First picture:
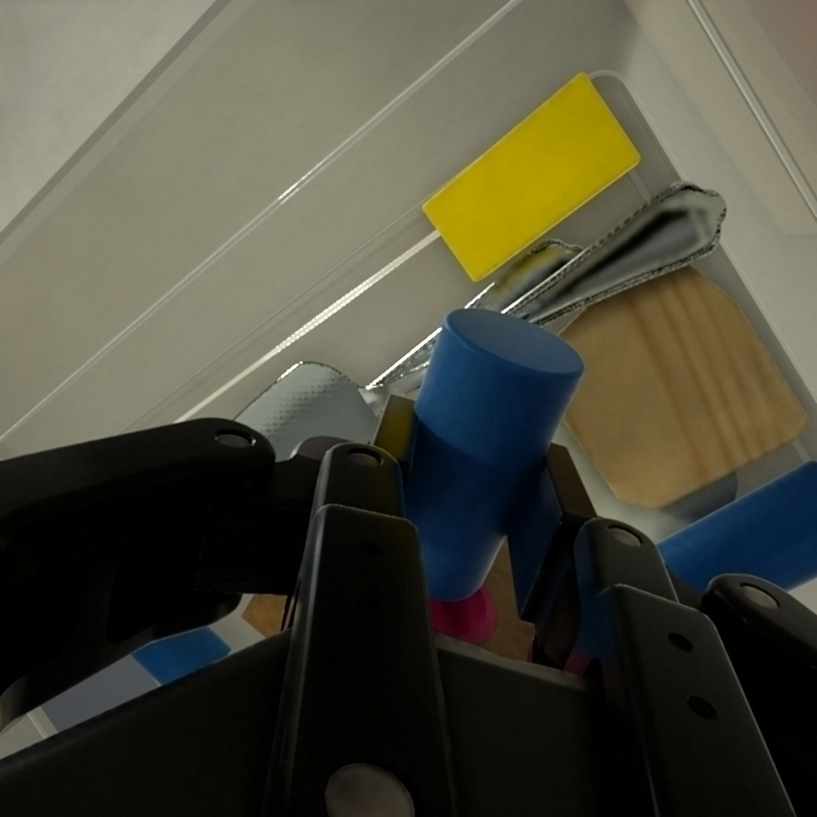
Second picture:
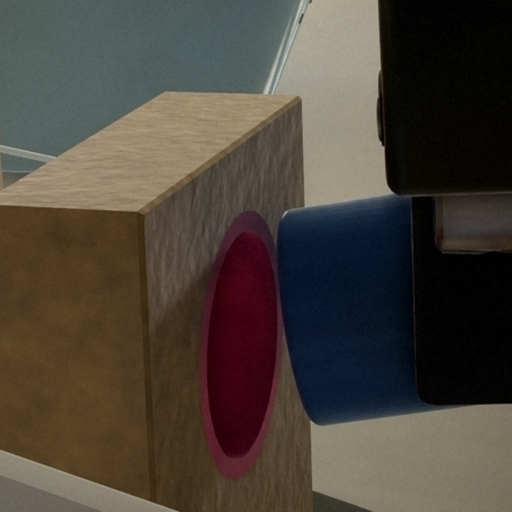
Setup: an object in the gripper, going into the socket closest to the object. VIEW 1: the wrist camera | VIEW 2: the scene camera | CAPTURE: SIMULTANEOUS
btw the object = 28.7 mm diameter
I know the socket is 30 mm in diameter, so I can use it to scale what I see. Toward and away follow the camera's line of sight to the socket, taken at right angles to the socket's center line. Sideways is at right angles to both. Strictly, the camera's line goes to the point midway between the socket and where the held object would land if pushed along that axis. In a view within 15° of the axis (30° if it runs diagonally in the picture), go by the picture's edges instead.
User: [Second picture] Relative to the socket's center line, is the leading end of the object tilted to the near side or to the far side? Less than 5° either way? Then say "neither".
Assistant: near side
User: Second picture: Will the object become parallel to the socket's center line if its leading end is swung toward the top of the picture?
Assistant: yes
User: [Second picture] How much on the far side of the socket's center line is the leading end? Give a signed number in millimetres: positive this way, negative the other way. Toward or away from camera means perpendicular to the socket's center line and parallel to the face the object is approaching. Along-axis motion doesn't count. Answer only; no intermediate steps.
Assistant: +4
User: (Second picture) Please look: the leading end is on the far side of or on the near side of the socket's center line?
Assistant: far side
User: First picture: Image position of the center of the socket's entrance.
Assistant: (433, 582)
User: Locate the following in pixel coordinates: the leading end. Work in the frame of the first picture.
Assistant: (426, 556)
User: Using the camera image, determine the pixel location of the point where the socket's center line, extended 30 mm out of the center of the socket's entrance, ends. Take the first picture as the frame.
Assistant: (503, 490)
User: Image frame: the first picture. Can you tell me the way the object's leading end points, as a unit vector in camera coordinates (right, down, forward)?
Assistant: [-0.29, 0.84, 0.46]
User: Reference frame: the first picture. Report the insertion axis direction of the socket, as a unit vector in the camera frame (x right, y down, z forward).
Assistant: [-0.50, 0.79, 0.36]
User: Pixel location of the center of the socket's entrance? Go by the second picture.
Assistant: (243, 344)
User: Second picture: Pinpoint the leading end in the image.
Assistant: (298, 318)
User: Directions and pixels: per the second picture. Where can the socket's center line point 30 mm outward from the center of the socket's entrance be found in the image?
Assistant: (470, 360)
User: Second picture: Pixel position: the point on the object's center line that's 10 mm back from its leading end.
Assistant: (373, 307)
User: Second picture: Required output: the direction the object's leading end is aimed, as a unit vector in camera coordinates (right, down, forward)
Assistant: [-0.96, 0.15, 0.25]
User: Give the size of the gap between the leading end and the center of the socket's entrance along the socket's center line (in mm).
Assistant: 6 mm
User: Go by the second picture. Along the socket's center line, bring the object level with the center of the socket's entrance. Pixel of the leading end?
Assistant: (254, 316)
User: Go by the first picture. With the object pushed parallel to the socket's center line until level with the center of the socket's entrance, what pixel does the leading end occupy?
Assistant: (413, 573)
